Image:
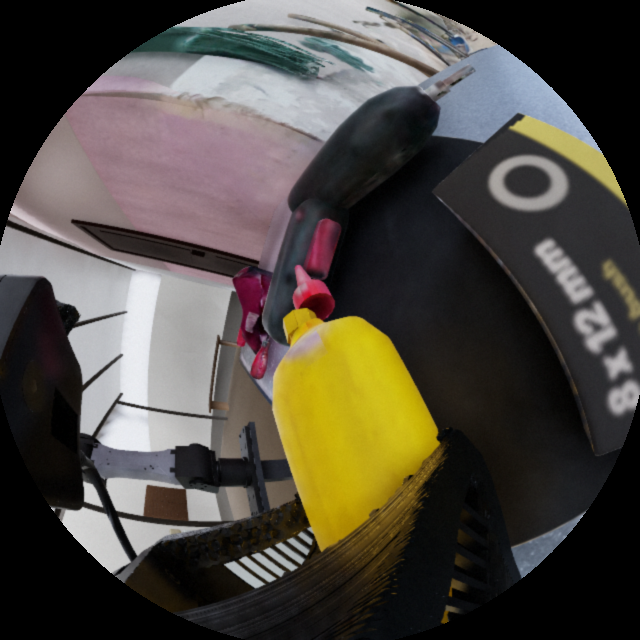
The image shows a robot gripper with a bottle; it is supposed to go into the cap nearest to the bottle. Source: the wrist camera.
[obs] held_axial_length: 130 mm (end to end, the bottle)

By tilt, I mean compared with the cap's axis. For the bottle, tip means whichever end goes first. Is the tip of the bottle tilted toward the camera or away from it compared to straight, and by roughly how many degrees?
Toward the camera, 4°

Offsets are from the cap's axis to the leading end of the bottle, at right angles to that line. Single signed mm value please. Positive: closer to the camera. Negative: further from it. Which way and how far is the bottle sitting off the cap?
5.8

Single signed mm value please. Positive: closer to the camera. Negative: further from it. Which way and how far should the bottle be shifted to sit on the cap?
-5.8

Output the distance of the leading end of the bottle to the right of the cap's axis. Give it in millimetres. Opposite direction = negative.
-9.4

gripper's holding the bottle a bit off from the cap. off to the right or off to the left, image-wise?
to the left

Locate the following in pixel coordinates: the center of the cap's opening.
(316, 309)

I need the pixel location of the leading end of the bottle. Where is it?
(298, 319)

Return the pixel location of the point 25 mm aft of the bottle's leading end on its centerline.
(316, 368)

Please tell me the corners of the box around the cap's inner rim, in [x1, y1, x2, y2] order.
[299, 295, 332, 321]

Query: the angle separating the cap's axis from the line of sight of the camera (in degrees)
47°

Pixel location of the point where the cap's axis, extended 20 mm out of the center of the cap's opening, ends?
(330, 340)

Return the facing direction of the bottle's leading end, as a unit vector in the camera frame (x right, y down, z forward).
[-0.32, -0.75, 0.58]

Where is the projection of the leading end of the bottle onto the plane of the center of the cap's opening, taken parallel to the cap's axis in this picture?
(294, 308)

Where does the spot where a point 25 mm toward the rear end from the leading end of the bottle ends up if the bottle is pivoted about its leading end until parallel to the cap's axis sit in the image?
(315, 366)
